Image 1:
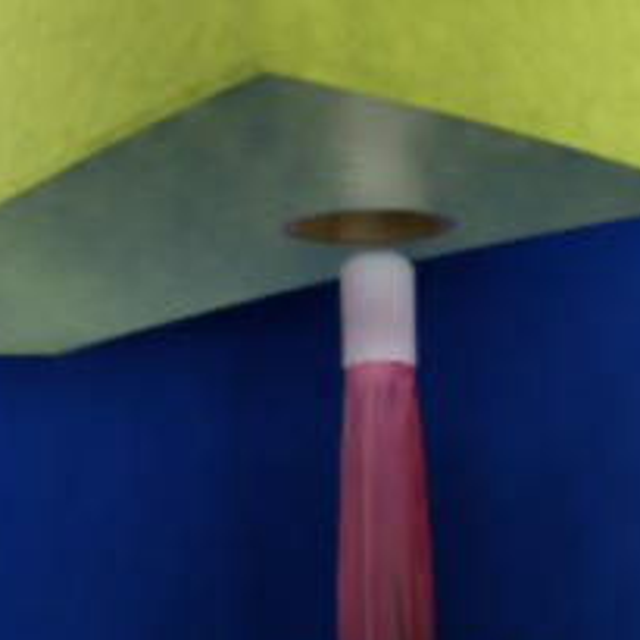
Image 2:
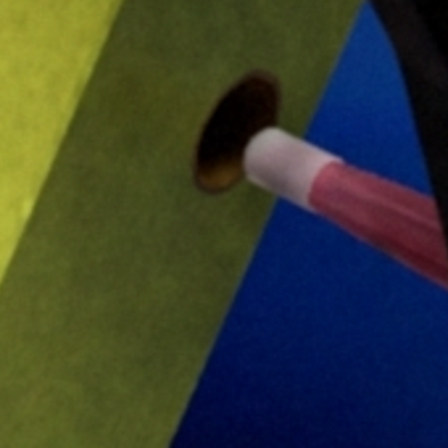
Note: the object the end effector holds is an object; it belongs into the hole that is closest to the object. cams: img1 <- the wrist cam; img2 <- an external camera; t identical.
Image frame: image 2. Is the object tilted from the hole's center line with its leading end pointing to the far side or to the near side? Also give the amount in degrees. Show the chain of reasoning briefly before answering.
If it were straight, the object would be seen about 60° from end-on
It's seen about 57° from end-on
Its tail end leans 60 - 57 = 3° to the near side, so its leading end points to the far side
So: Far side, 3°

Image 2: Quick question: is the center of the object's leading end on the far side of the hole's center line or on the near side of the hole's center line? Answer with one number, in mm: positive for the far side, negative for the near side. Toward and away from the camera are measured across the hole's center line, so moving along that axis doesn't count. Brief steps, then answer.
Image 2: leading end at (255, 150), hole at (236, 132)
Image 1: leading end at (377, 253), hole at (369, 227)
Let g be the gap along the axis, d the offset away from image 2's camera, and s the offset downward in image 2
s ≈ 0.6 mm
In image 2 it looks 2.2 mm out along the axis: 0.87 g + 0.5 d = 2.2
In image 1 it looks 0.5 mm across the axis (right is positive): 0.61 d - 0.79 s = 0.5
Solving: g = 1.6 mm, d = 1.6 mm
So: 1.6

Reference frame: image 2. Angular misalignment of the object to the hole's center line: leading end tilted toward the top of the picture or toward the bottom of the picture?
Down
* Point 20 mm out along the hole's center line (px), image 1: (377, 512)
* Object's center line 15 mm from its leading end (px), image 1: (381, 462)
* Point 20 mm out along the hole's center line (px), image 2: (414, 230)
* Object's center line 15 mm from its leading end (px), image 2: (386, 215)
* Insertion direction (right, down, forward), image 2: [-0.76, -0.42, 0.50]
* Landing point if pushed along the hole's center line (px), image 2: (241, 143)
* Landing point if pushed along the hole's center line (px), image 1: (376, 232)

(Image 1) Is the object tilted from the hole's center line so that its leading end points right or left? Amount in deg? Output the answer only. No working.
0°
